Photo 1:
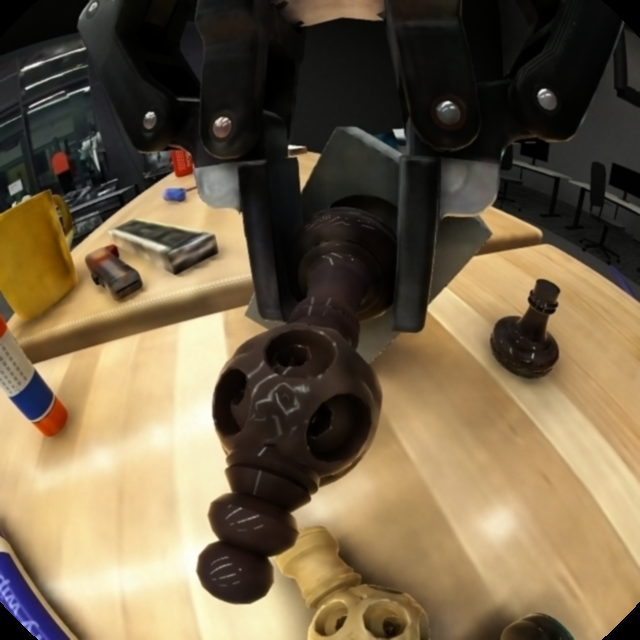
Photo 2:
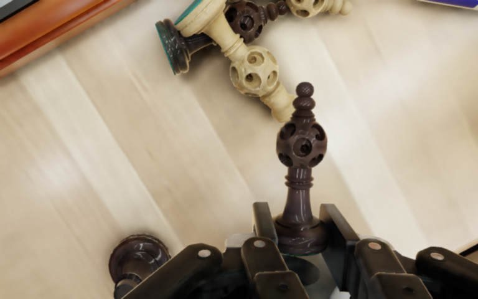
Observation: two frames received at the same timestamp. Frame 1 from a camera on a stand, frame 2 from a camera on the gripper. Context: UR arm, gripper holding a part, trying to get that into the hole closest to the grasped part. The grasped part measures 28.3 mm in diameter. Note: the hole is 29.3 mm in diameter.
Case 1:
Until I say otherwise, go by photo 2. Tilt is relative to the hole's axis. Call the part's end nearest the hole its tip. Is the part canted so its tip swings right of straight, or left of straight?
Right

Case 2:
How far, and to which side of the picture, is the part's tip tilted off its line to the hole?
2.9° to the right

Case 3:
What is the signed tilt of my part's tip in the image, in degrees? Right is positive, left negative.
2.9°

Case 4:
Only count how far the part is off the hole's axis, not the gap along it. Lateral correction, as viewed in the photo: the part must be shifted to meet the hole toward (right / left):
Left
